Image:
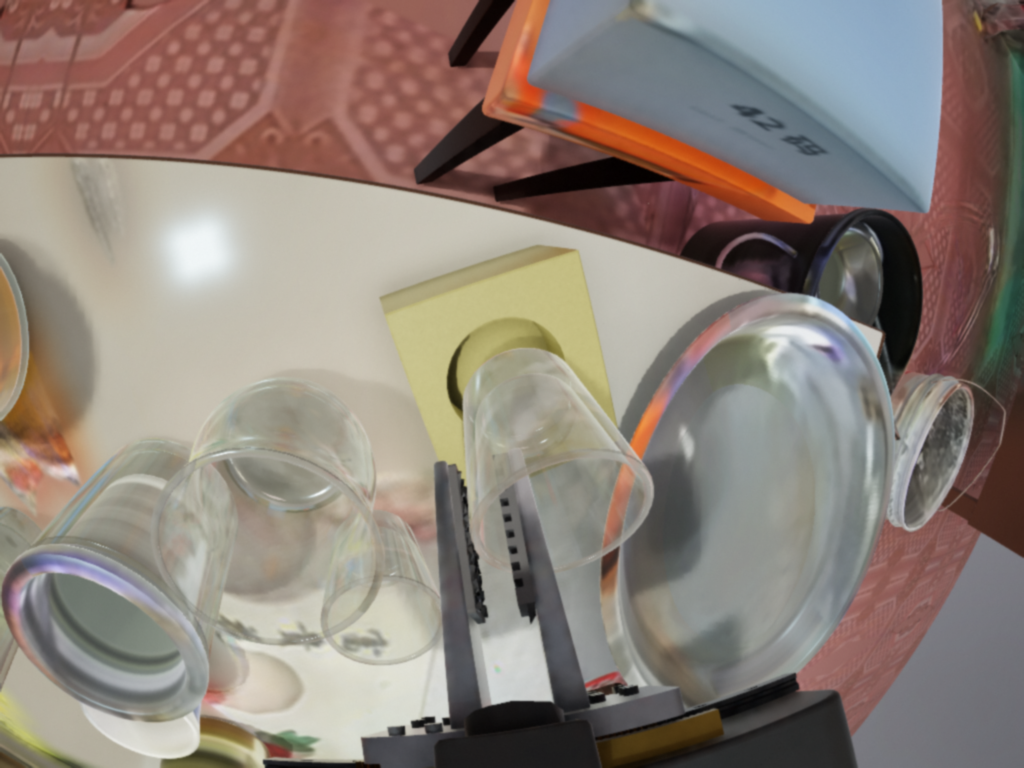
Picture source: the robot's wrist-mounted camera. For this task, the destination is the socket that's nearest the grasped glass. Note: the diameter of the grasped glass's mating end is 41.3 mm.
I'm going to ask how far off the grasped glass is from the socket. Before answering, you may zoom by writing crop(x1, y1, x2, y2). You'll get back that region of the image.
crop(380, 280, 680, 580)
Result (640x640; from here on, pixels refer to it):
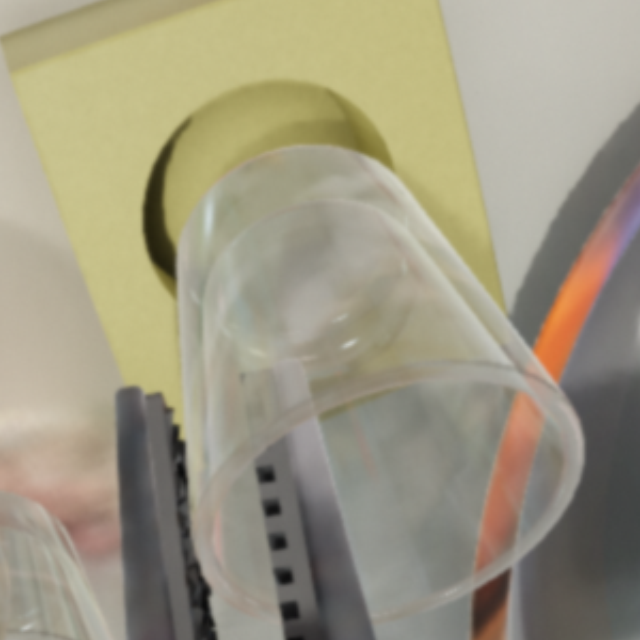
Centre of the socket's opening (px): (274, 211)
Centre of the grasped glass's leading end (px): (296, 244)
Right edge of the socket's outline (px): (397, 199)
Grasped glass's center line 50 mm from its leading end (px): (387, 489)
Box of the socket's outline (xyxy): [142, 79, 396, 333]
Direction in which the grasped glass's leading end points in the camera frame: [-0.21, -0.58, 0.79]
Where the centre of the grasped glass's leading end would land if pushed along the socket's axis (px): (283, 230)
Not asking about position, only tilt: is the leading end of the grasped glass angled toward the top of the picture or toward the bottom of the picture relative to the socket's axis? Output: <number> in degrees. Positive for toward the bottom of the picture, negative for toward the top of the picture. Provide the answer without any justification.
-18
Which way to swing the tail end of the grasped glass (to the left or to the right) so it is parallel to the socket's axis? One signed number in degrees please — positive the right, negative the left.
4
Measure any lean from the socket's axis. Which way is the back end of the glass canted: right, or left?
It's canted left.
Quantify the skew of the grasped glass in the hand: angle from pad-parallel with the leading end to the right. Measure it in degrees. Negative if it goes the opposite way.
-4
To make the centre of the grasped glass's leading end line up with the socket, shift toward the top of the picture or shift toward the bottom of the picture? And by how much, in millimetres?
Up, 3 mm
